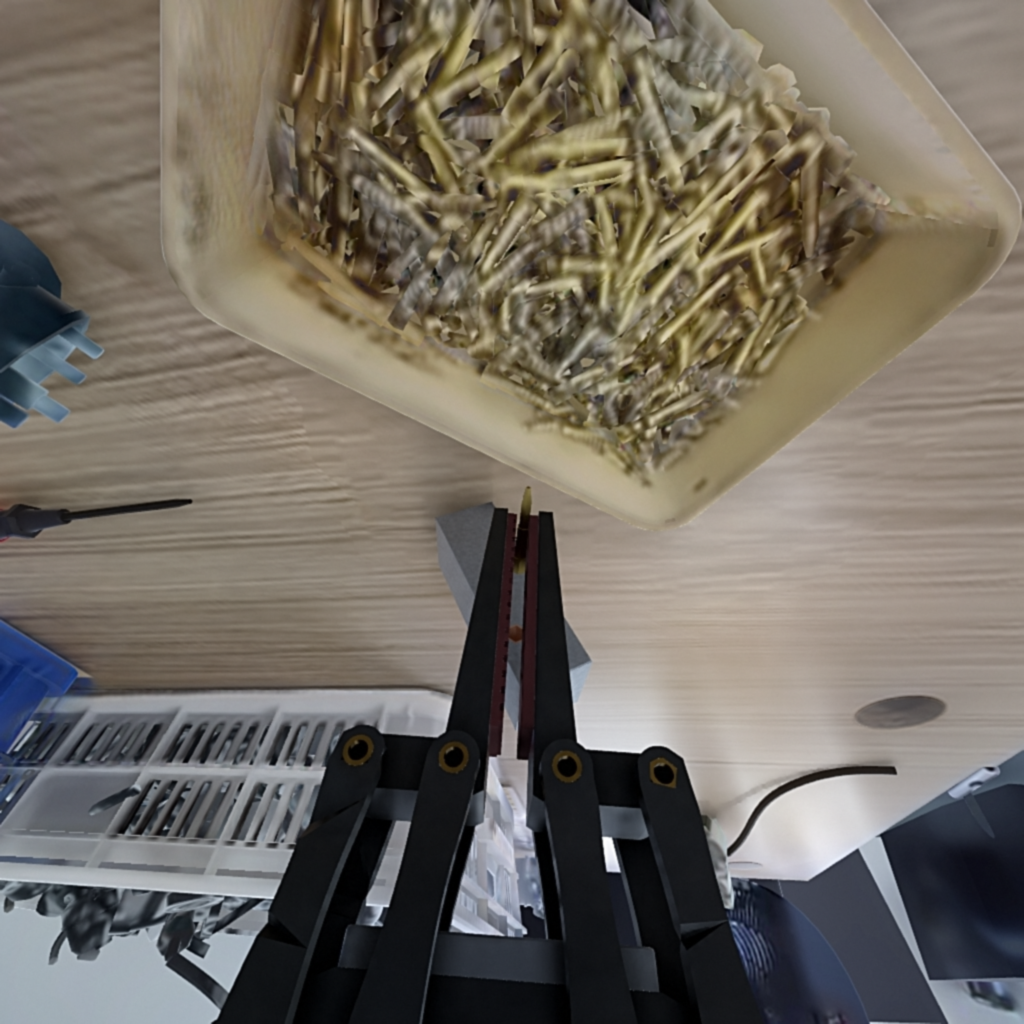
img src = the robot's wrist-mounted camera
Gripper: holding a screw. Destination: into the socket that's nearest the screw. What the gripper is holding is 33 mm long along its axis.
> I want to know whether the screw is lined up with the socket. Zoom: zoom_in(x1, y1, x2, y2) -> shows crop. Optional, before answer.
zoom_in(380, 480, 610, 710)
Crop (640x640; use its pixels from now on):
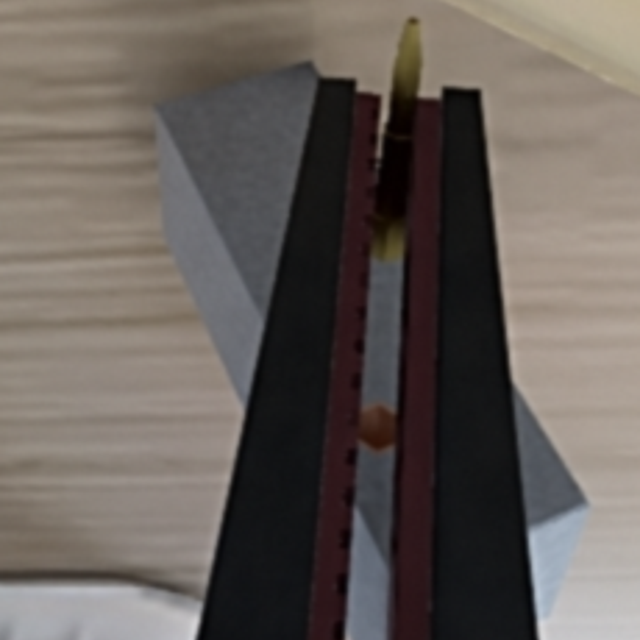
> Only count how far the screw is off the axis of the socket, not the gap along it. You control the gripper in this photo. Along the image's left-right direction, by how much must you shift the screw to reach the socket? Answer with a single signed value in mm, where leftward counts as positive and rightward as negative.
-2.1 mm
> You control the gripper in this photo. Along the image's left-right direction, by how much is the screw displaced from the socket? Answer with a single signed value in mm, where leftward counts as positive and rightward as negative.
+2.1 mm
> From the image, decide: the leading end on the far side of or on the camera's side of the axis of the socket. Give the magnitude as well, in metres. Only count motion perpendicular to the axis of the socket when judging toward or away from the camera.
0.0073 m to the far side
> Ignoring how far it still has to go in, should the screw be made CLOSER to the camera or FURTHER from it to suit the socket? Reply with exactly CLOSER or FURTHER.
CLOSER
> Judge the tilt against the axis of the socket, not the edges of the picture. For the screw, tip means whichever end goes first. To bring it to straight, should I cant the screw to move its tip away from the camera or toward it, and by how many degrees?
Tip away from the camera, 16°
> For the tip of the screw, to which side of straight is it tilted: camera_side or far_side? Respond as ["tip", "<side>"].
["tip", "camera_side"]
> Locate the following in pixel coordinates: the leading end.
[385, 248]
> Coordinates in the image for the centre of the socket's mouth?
[378, 427]
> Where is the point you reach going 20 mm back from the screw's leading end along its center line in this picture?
[401, 115]
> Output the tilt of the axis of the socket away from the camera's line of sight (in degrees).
31
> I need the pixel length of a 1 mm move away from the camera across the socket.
6.2
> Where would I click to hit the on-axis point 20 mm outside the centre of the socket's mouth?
[389, 348]
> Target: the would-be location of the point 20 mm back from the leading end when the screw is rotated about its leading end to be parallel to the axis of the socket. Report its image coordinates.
[397, 144]
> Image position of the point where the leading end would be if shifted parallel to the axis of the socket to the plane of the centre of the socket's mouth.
[369, 382]
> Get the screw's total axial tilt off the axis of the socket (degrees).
16
